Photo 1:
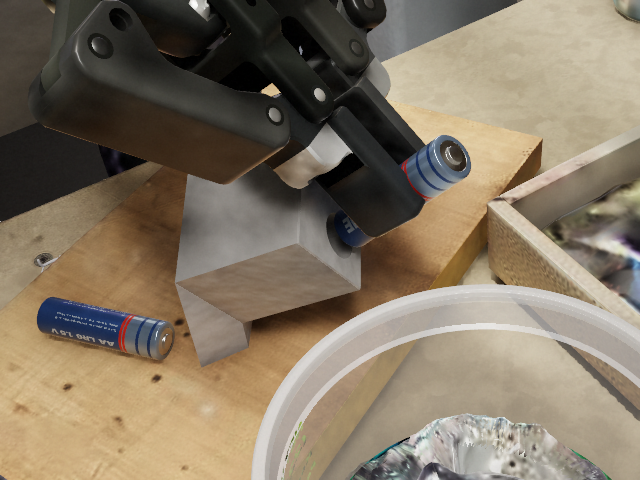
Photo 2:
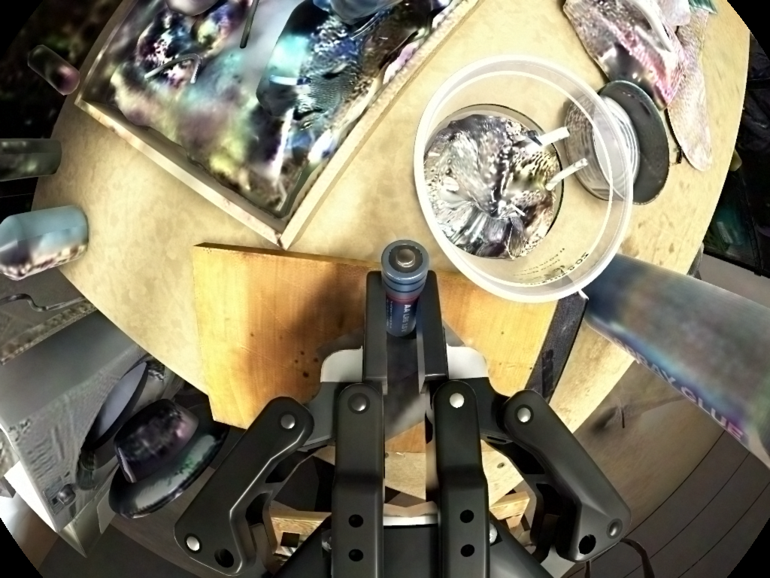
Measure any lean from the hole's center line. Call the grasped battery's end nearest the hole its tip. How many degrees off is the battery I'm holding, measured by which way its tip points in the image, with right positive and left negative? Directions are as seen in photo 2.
-8°

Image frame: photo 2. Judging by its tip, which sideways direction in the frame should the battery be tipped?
Right

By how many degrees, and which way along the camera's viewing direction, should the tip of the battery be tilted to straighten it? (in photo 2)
21° toward the camera

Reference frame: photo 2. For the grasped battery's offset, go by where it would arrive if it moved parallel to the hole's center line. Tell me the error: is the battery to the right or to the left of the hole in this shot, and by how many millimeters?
To the left, 4.3 millimeters

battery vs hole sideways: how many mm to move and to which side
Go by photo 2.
4.3 mm, right

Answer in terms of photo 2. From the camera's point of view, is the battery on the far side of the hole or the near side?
The far side

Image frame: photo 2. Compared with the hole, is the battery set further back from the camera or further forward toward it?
Further back

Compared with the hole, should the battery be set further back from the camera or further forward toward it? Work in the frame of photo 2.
Further forward
